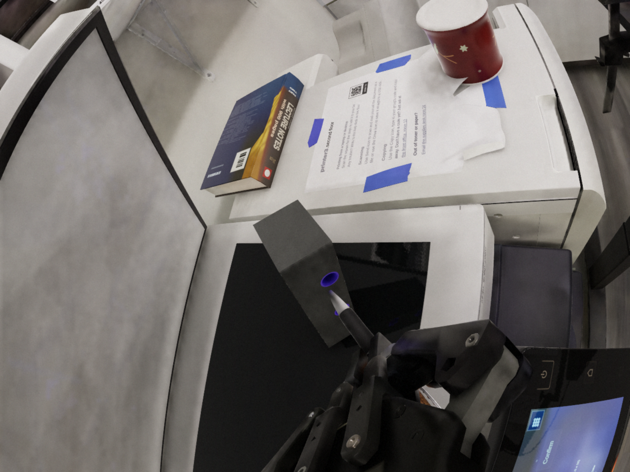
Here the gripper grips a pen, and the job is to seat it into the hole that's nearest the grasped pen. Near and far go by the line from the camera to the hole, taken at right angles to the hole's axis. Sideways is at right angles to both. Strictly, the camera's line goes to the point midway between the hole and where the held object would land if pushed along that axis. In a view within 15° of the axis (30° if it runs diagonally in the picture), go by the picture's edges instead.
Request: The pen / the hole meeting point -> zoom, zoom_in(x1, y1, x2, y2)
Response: zoom_in(290, 250, 390, 350)
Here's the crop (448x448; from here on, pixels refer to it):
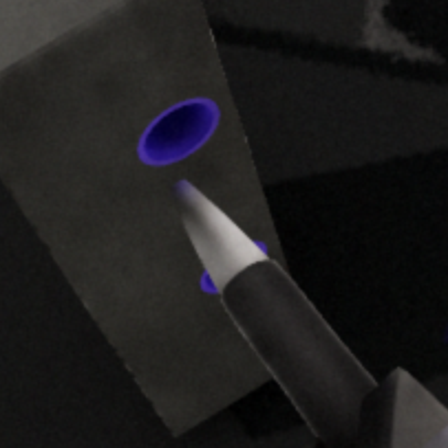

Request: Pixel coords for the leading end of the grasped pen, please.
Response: (178, 187)

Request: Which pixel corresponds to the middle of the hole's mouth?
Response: (179, 132)

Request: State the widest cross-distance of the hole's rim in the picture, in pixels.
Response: 79

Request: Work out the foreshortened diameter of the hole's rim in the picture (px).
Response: 42

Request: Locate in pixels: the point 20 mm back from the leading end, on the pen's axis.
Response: (251, 284)

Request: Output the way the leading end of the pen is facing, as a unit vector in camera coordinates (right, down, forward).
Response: [-0.51, -0.63, 0.58]

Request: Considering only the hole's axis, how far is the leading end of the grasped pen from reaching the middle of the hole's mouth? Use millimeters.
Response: 6.6 mm

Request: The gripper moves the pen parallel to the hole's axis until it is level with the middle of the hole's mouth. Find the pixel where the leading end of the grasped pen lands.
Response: (157, 157)

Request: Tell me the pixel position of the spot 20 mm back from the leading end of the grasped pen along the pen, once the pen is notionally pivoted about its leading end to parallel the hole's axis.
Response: (244, 282)

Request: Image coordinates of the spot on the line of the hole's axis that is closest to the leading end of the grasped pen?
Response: (200, 161)

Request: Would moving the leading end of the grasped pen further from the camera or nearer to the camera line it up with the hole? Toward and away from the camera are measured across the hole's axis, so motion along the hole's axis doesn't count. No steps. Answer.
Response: Nearer

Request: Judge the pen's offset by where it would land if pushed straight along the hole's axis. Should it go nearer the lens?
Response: Yes

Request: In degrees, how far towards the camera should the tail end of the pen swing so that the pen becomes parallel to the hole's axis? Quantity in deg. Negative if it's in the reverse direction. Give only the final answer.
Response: 6

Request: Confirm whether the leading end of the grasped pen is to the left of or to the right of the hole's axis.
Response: Left

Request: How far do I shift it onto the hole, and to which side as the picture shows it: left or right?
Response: 5.0 mm to the right

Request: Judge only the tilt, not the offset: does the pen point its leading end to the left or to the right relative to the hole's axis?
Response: Left

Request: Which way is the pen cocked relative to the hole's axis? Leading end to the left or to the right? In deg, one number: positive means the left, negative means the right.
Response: 2
